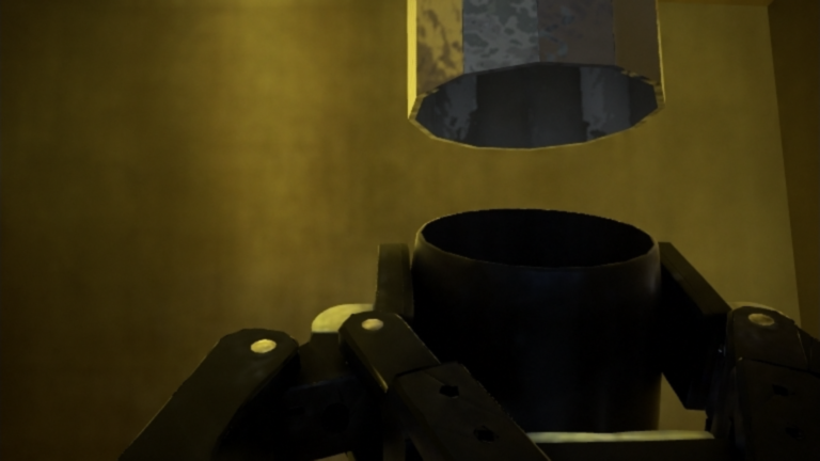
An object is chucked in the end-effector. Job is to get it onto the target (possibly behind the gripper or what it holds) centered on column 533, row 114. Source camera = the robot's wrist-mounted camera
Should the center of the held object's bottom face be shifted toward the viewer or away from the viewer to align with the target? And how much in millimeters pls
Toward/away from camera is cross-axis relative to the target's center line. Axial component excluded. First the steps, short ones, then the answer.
Leading end at (534, 232), target at (533, 114)
Gap along the axis ≈ 20.9 mm
Pushed straight on, it lands at (531, 139)
Its miss has a component of 24.8 px away from the viewer
Scale that way ≈ 1.54 px/mm
Offset = 24.8 / 1.54 = 16.1 mm
Answer: 16.1 mm toward
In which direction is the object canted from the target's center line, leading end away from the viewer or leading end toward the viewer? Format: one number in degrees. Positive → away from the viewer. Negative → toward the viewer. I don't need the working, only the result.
-25
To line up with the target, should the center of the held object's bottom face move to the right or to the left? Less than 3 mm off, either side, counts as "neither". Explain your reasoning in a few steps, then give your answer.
Leading end at (534, 232), target at (533, 114)
Gap along the axis ≈ 20.9 mm
Pushed straight on, it lands at (531, 139)
Its miss has a component of 3.1 px to the left
Scale that way ≈ 4.83 px/mm
Offset = 3.1 / 4.83 = 0.6 mm
Answer: neither
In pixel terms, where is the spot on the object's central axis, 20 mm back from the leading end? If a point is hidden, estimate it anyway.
(530, 319)
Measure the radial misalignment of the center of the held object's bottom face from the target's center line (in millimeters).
16.1
